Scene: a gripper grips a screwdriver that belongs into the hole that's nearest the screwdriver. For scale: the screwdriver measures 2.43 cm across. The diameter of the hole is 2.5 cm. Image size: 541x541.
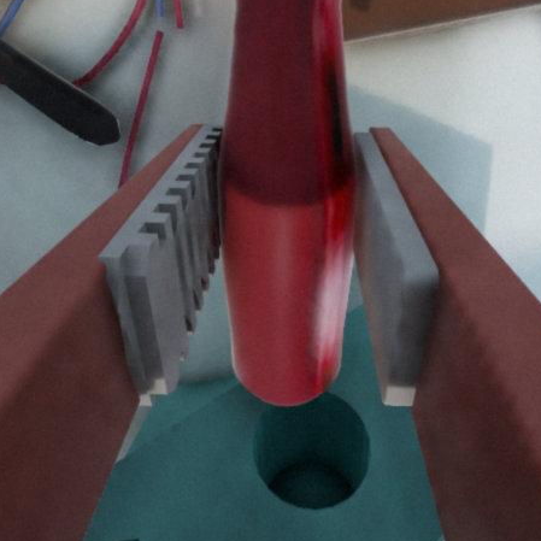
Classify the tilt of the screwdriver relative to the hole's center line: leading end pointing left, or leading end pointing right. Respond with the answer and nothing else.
Left
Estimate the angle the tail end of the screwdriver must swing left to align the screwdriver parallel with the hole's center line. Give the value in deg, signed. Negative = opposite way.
2
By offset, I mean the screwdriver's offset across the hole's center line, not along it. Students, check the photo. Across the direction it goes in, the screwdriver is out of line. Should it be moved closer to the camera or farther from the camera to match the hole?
Closer
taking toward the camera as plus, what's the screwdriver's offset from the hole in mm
-5 mm
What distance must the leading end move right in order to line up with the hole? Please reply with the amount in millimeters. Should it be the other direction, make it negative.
5
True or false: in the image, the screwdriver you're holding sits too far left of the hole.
True
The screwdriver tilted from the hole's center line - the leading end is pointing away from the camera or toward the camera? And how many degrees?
Toward, 4°
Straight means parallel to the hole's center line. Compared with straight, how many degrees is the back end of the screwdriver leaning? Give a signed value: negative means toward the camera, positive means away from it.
+4°
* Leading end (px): (286, 372)
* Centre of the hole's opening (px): (310, 440)
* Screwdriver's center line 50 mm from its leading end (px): (288, 144)
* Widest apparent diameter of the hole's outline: 123 px
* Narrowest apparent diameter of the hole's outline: 116 px
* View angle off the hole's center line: 33°
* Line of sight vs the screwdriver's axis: 44°
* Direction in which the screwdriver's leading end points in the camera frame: [0.00, 0.94, 0.33]
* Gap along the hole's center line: 14 mm
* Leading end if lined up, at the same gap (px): (311, 394)
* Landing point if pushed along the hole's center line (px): (287, 416)
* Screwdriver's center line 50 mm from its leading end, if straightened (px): (279, 149)
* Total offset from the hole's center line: 7 mm
